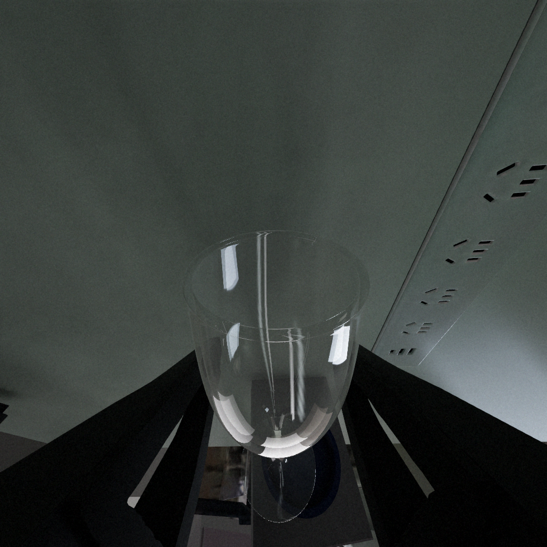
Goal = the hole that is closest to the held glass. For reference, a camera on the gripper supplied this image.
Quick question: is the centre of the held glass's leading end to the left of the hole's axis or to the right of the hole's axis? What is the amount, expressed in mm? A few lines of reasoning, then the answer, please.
Leading end at (278, 461), hole at (300, 453)
Gap along the axis ≈ 7.3 mm
Pushed straight in, it lands at (277, 462)
Its miss has a component of 24.4 px left
Scale that way ≈ 1.02 px/mm
Offset = 24.4 / 1.02 = 23.9 mm
Final answer: Left, 23.9 mm
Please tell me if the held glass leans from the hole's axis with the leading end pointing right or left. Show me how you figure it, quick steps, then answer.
Leading end at (278, 461)
50 mm back along its center line: (278, 444)
If it were straight, that would be at (287, 451)
The difference has a component of 9.1 px left
At about 1.29 px/mm, that's 9.1 / 1.29 = 7.1 mm
Its back end leans asin(7.1 / 50) = 8° that way, so its leading end points right
Final answer: Right
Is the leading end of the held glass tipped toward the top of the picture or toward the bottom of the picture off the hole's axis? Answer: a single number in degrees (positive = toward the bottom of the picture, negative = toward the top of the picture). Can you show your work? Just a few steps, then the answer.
Leading end at (278, 461)
50 mm back along its center line: (278, 444)
If it were straight, that would be at (287, 451)
The difference has a component of 7.0 px toward the top of the picture
At about 1.77 px/mm, that's 7.0 / 1.77 = 4.0 mm
Its back end leans asin(4.0 / 50) = 5° that way, so its leading end points toward the bottom of the picture
Final answer: 5
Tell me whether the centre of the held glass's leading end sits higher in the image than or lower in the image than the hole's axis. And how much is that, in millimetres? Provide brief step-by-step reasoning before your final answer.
Leading end at (278, 461), hole at (300, 453)
Gap along the axis ≈ 7.3 mm
Pushed straight in, it lands at (277, 462)
Its miss has a component of 10.1 px toward the bottom of the picture
Scale that way ≈ 1.44 px/mm
Offset = 10.1 / 1.44 = 7.0 mm
Final answer: Lower, 7.0 mm
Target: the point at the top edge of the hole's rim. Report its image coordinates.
(297, 411)
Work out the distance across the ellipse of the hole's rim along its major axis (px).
99 px
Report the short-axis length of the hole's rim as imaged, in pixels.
68 px
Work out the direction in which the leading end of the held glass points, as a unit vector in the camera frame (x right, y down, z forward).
[0.02, 0.83, 0.56]
